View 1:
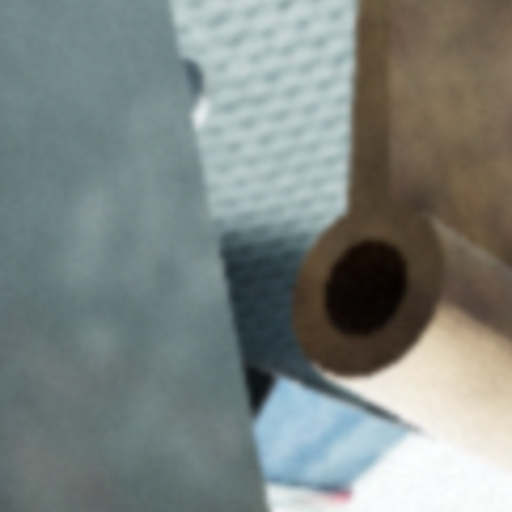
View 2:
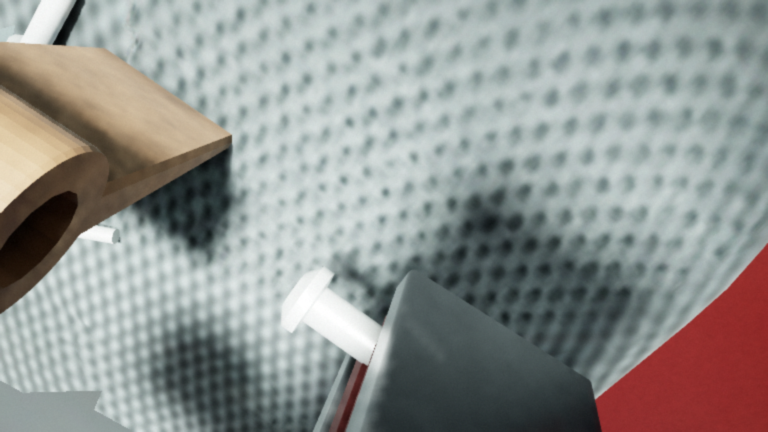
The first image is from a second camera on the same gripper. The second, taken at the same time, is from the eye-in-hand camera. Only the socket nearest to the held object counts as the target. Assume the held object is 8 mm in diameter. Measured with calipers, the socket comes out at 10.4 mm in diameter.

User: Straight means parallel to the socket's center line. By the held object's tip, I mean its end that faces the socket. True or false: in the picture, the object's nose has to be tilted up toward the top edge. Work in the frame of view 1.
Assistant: False
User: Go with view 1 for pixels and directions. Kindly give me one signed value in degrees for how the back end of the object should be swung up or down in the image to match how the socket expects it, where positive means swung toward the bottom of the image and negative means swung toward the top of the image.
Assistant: -6°
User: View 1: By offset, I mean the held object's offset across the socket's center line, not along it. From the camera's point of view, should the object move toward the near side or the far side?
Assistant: Toward the near side.
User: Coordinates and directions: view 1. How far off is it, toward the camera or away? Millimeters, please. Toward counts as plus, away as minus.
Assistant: -10.1 mm
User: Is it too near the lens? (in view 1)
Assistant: No
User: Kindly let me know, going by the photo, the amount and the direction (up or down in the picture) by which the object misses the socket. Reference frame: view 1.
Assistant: Up, 6.6 mm
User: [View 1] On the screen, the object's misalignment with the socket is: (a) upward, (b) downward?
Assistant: (a) upward
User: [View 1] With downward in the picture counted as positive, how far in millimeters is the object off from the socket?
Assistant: -6.6 mm
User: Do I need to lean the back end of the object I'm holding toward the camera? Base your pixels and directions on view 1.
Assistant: No.
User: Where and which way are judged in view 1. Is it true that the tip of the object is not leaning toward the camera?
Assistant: Yes
